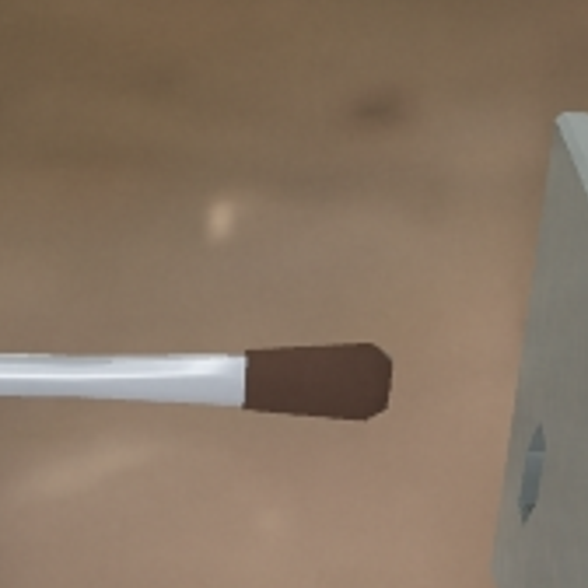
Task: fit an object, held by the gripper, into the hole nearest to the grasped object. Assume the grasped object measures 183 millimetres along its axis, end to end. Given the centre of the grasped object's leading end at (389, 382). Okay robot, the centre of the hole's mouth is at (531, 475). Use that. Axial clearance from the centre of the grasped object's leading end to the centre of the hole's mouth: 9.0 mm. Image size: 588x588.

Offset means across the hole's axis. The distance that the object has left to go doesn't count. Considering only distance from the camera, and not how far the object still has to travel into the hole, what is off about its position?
It is too far from the camera
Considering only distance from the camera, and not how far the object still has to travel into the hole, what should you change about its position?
Move it closer to the camera
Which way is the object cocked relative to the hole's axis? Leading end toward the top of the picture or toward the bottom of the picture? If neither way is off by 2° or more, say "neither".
neither
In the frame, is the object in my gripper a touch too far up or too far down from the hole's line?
up
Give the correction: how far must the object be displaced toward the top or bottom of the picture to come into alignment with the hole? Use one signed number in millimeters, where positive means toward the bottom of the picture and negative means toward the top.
+6.2 mm
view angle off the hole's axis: 78°
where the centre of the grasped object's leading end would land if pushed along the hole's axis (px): (514, 387)
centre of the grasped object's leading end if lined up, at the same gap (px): (401, 472)
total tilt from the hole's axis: 1°
